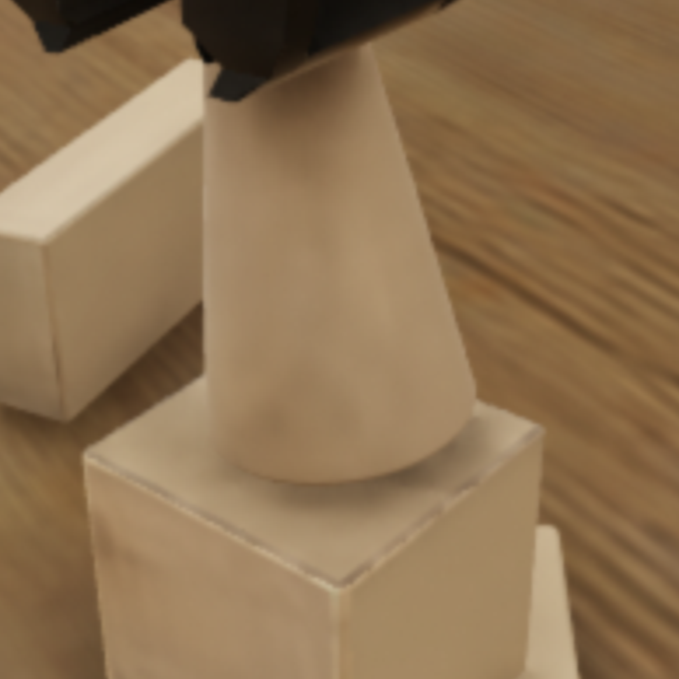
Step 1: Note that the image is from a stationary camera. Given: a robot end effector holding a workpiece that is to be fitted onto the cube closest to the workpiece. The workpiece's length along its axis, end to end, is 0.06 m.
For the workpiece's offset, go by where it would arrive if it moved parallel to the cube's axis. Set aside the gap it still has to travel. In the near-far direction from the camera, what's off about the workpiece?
It's too far from the camera.

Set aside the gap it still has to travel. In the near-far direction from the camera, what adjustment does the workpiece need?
Move it nearer the camera.

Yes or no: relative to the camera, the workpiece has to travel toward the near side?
Yes

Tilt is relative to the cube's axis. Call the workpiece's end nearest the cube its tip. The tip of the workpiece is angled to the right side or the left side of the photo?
It is angled to the right side.

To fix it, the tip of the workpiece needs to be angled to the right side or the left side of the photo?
It needs to be angled to the left side.

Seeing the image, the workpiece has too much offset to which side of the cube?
The right

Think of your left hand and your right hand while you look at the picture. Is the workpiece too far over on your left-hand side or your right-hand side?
It's too far over on the right-hand side.
